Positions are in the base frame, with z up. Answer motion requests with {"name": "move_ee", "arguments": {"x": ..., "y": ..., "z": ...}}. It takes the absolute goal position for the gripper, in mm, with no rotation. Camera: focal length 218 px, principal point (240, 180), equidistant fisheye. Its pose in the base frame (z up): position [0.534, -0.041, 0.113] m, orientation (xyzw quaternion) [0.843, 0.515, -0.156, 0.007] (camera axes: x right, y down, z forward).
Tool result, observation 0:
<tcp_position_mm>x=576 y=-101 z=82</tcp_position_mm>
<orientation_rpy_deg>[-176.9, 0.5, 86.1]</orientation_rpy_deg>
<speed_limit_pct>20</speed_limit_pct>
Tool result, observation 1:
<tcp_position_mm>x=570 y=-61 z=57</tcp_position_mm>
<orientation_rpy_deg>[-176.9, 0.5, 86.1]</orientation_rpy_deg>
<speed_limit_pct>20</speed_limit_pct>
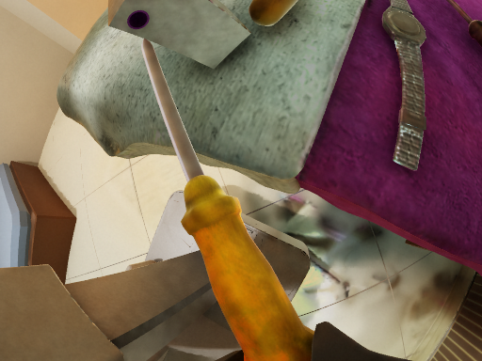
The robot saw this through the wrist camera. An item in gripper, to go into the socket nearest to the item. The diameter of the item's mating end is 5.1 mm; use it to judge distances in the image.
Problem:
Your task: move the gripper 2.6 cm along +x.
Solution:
{"name": "move_ee", "arguments": {"x": 596, "y": -61, "z": 57}}
